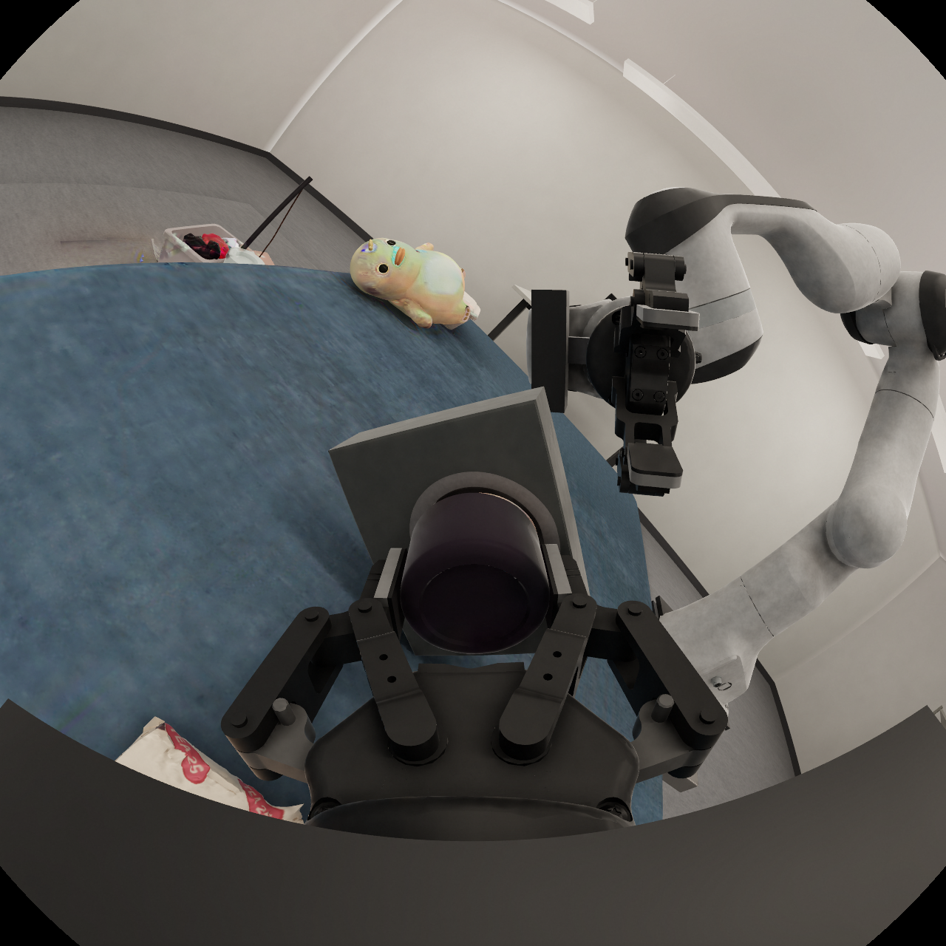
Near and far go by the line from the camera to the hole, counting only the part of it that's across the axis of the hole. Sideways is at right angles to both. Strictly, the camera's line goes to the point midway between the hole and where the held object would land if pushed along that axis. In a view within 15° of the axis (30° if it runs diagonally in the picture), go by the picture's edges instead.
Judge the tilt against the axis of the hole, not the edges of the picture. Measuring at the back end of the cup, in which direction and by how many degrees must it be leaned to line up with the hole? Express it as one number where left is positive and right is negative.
+14°
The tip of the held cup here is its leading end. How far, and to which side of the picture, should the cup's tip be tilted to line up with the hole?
14° to the right
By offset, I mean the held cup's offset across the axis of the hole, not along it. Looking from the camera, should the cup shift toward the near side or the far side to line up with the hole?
Far side
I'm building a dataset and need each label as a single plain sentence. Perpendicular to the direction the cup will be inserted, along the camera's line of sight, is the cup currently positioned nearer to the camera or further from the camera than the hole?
It is positioned nearer to the camera.
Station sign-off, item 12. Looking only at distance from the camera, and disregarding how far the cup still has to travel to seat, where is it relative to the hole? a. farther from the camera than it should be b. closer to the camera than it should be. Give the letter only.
b
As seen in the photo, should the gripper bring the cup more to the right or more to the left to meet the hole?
It should bring it more to the right.
